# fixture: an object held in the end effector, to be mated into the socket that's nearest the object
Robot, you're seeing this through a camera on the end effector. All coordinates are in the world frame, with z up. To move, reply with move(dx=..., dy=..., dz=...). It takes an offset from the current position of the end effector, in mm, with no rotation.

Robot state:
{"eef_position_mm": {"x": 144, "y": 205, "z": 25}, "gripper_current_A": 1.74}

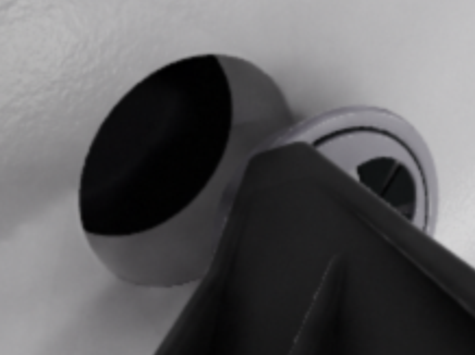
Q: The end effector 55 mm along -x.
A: move(dx=-55, dy=0, dz=0)
